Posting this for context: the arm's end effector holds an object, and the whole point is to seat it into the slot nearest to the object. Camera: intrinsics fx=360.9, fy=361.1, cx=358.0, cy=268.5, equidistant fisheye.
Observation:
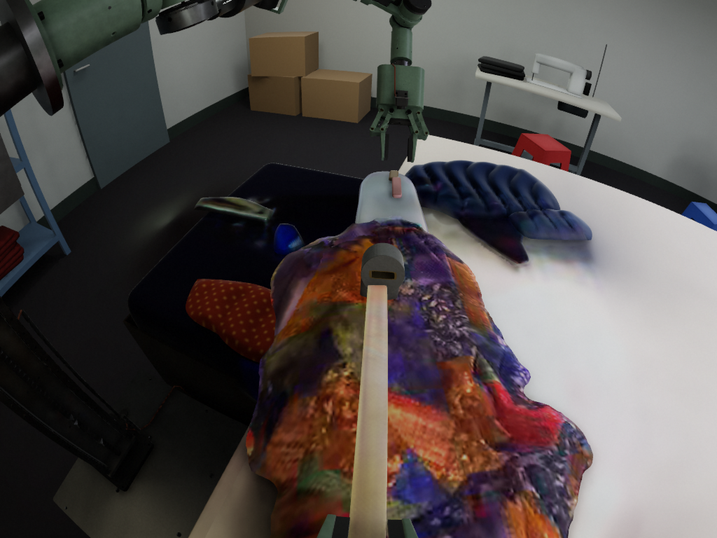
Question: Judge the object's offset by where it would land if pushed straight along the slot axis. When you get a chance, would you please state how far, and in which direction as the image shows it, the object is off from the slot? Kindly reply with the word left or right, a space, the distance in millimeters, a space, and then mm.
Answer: left 6 mm

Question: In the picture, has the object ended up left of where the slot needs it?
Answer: Yes
